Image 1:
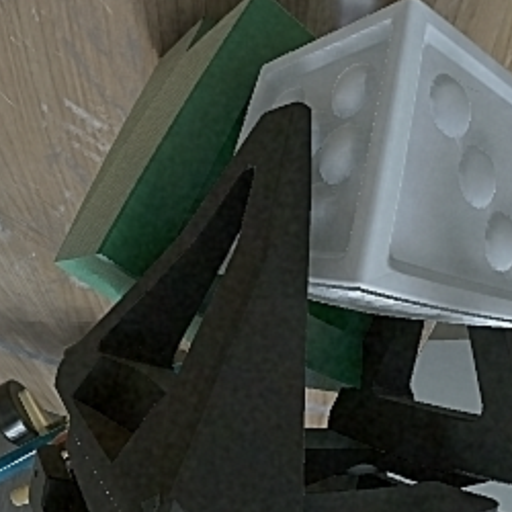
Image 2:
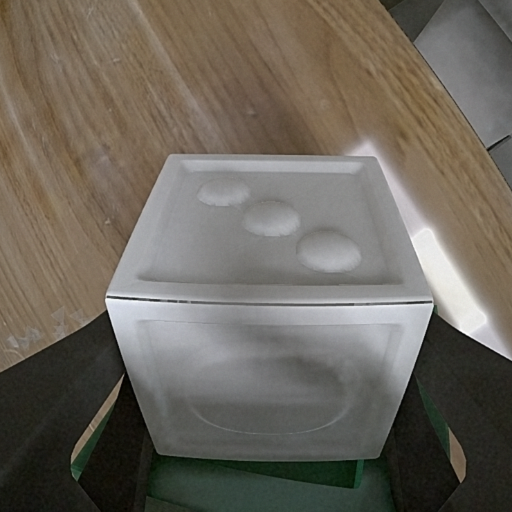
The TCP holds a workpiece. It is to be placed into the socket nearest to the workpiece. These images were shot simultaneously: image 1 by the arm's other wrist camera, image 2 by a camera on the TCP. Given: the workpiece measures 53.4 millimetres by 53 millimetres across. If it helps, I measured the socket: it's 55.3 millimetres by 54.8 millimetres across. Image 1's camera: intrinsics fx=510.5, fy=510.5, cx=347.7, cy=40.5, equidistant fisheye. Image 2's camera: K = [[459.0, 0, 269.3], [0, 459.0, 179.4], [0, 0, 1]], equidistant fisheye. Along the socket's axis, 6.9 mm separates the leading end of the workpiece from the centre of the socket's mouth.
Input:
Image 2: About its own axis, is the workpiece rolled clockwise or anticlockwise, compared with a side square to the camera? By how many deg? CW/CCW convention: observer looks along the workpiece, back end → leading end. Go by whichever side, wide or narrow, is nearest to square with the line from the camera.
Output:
Clockwise, 1°
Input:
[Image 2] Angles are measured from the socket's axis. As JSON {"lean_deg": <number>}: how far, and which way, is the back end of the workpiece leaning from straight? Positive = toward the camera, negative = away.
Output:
{"lean_deg": 8}
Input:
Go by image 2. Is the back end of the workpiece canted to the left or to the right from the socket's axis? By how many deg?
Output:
Right, 1°
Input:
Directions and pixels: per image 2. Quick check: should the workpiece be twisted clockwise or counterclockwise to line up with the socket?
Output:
clockwise
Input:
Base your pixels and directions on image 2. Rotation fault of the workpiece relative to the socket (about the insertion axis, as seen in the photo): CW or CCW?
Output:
CCW
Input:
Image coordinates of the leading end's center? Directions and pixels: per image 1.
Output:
(315, 196)
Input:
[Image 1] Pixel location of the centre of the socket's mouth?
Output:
(302, 201)
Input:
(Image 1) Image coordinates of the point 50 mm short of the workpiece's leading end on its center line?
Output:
(472, 179)
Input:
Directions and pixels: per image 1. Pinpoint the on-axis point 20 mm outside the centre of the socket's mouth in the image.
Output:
(350, 187)
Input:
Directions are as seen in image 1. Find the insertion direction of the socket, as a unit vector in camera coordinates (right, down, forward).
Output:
[-0.66, 0.40, 0.63]
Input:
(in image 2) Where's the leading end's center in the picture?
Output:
(269, 376)
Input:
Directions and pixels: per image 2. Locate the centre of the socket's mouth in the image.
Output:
(271, 393)
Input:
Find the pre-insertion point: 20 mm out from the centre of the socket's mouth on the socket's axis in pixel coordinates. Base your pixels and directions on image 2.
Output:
(271, 340)
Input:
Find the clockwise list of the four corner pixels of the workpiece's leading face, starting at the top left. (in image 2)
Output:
(187, 305), (355, 308), (380, 459), (156, 456)
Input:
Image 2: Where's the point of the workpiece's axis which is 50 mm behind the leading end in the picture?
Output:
(271, 225)
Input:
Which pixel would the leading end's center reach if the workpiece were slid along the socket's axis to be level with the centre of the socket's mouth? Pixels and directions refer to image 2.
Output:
(269, 393)
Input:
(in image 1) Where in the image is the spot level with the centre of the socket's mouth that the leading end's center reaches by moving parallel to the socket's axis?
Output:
(300, 201)
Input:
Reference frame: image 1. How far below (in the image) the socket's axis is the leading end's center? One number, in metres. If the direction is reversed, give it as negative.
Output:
0.000
